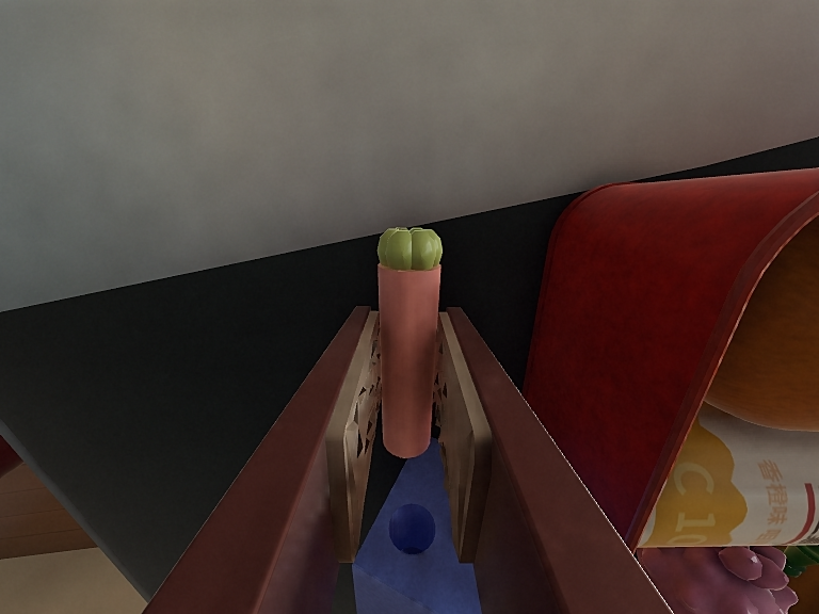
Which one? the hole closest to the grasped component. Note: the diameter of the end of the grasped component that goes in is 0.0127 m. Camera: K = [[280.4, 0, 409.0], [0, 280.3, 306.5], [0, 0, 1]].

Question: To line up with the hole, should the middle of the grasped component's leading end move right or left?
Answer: Right

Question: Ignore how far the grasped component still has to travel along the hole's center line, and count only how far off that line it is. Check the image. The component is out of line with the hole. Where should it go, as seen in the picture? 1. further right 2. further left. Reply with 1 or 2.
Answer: 1

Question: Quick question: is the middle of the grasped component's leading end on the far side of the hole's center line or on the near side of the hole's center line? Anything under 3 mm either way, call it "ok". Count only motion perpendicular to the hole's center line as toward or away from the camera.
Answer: ok

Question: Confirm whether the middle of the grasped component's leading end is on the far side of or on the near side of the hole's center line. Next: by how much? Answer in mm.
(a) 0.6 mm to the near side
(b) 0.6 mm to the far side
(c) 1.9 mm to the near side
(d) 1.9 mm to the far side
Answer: d

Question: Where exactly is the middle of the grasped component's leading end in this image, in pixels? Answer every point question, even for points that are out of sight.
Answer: [406, 442]

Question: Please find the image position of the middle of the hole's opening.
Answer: [412, 527]

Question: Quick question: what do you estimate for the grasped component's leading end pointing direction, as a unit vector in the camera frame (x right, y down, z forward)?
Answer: [-0.02, 0.94, 0.34]

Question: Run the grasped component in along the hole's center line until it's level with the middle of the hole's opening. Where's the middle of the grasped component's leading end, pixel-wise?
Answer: [406, 520]

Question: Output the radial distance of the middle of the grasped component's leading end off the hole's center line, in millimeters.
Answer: 2.6 mm
